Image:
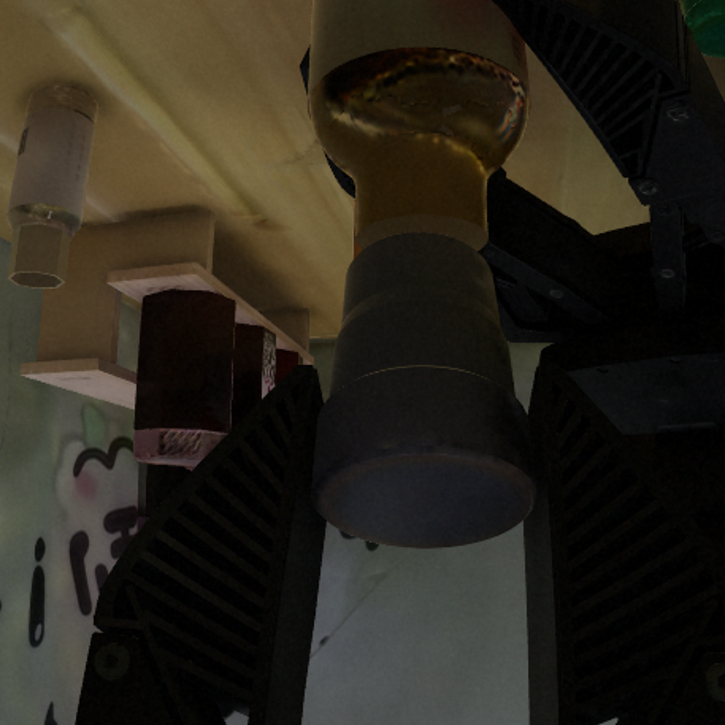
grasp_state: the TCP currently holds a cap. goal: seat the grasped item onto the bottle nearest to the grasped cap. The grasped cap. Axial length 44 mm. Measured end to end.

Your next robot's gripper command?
Swing the cap's back end 25° farther from the camera, pivoting on its leading end. Move the cap 0.45 cm farther from the camera. Then slide it straight on.
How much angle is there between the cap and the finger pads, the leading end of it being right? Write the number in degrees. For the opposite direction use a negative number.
-2
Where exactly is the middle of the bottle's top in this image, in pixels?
(421, 240)
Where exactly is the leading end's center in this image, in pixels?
(419, 284)
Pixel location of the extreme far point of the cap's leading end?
(420, 331)
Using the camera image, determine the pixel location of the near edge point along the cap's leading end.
(418, 229)
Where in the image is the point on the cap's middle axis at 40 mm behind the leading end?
(421, 482)
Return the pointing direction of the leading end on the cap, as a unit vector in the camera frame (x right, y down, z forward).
[0.04, -0.85, 0.53]
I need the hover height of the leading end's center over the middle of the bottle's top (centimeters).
1.03 cm
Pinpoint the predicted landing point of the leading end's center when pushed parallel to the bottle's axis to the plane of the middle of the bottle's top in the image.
(419, 231)
